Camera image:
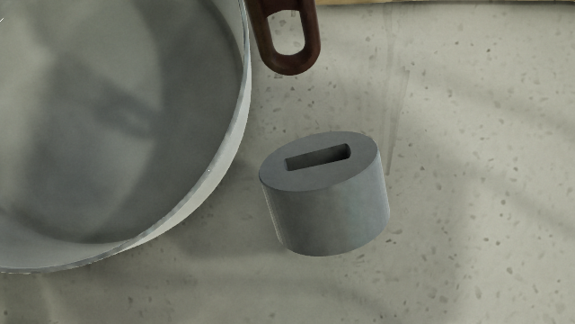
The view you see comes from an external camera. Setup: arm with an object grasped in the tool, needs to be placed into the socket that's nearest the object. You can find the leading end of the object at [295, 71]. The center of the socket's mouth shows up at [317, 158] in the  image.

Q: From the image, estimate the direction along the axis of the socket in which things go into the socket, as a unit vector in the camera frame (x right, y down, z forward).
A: [0.24, 0.87, 0.44]
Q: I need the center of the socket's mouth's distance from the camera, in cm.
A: 17.9 cm
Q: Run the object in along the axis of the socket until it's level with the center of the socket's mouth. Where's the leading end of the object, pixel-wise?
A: [317, 161]
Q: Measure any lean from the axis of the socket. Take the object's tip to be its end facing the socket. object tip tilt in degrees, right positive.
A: -1.9
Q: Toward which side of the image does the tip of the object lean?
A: Left
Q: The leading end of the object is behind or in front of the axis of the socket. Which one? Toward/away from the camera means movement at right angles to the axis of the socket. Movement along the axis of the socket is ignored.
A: in front
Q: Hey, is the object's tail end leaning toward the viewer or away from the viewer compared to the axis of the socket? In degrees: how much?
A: 17.8 degrees toward
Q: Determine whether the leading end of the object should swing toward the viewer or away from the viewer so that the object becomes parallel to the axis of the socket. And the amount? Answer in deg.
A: 17.8 degrees toward
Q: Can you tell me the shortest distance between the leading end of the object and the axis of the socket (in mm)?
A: 2
